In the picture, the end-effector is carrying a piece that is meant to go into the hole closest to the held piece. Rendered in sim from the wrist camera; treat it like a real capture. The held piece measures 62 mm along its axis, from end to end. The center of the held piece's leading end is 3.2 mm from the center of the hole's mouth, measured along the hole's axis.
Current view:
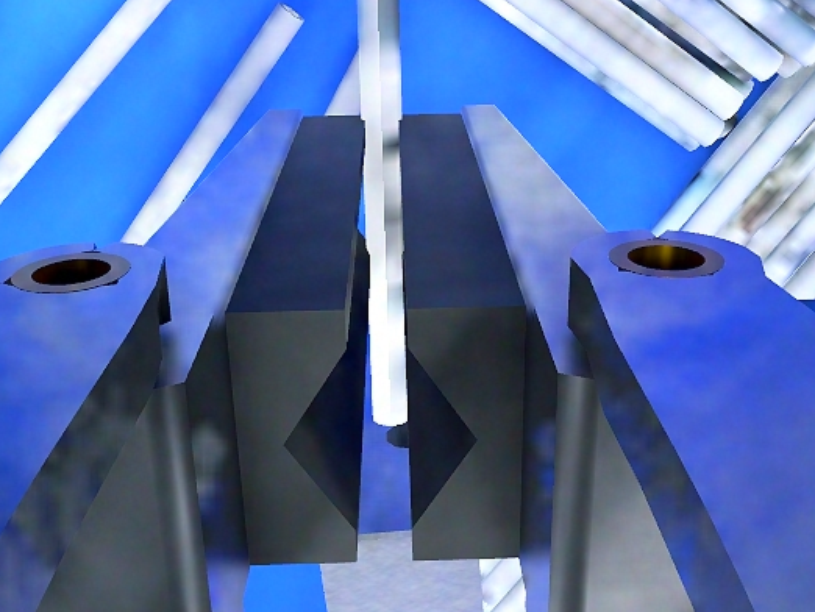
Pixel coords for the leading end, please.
[391, 416]
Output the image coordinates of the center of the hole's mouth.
[412, 434]
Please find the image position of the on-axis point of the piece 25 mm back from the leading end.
[384, 237]
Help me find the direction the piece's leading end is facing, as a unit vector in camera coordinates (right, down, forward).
[0.02, 0.93, 0.37]
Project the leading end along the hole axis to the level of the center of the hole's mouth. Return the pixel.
[393, 437]
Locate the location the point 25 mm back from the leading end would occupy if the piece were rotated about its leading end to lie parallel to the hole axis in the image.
[370, 240]
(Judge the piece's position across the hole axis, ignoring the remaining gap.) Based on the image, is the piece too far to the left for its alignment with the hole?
Yes
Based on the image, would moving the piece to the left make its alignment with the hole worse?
Yes
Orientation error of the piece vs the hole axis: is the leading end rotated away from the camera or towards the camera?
towards
